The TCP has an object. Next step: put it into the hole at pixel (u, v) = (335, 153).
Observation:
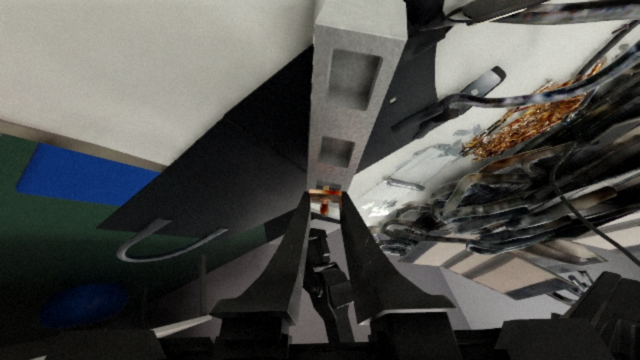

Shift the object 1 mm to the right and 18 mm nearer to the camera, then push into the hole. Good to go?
No. Tilt the object's tail end 8 degrees to the left and 15 degrees nearer to the camera, pivoting on its leading end. Roll it 6 degrees clockwise, as seen from its tail end. Then make that move, and guide it straight in.
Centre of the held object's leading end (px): (326, 186)
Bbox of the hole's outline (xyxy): [317, 134, 356, 168]
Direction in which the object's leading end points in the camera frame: [0.08, -0.95, 0.30]
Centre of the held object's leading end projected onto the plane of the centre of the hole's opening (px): (330, 169)
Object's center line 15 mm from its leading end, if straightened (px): (321, 206)
